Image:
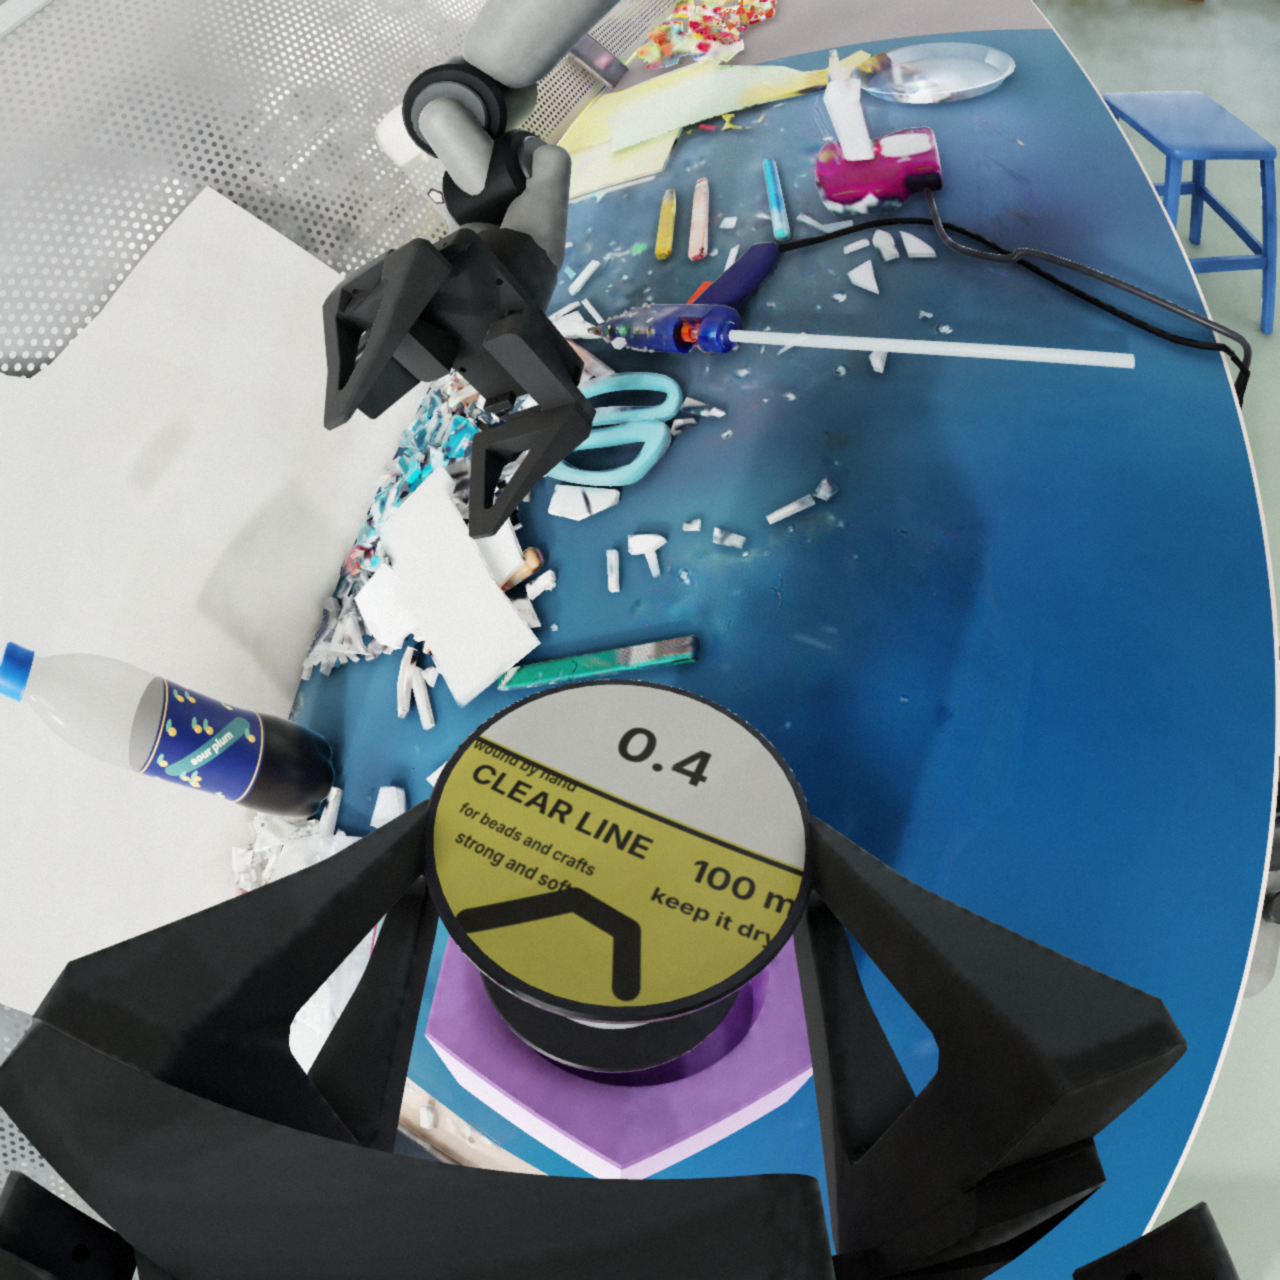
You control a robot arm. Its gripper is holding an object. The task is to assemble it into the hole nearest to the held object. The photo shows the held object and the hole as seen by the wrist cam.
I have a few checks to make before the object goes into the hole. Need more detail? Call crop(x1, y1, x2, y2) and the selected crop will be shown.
crop(320, 710, 850, 1240)
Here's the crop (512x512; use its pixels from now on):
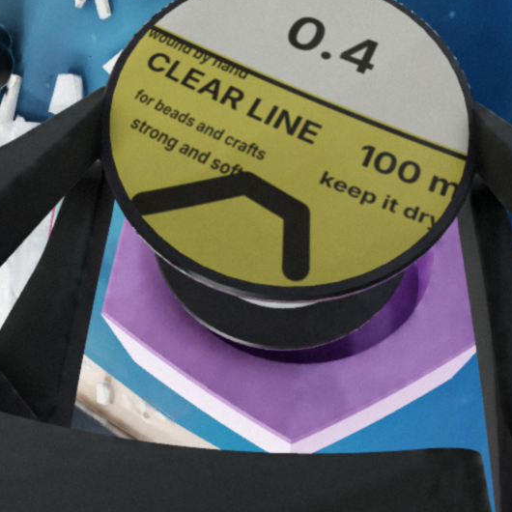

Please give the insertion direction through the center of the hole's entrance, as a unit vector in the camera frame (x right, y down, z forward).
[-0.04, 0.83, 0.55]

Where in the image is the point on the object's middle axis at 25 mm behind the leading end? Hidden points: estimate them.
(284, 191)

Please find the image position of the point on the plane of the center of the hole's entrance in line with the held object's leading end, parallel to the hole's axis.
(282, 238)

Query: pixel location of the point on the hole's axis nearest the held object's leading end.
(302, 226)

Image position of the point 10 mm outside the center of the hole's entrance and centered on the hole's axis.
(302, 222)

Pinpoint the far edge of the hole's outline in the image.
(305, 136)

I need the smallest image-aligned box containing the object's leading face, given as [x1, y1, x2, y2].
[154, 116, 410, 350]

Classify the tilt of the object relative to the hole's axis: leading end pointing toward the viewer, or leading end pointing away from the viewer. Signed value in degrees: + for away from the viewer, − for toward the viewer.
10

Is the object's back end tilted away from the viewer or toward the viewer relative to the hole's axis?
toward

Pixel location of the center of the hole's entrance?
(301, 239)

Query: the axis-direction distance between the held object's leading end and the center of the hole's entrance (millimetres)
7.5 mm

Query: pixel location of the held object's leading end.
(282, 225)

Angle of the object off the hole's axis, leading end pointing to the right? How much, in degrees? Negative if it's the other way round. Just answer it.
-1

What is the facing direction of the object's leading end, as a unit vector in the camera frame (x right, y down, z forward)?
[-0.06, 0.73, 0.68]
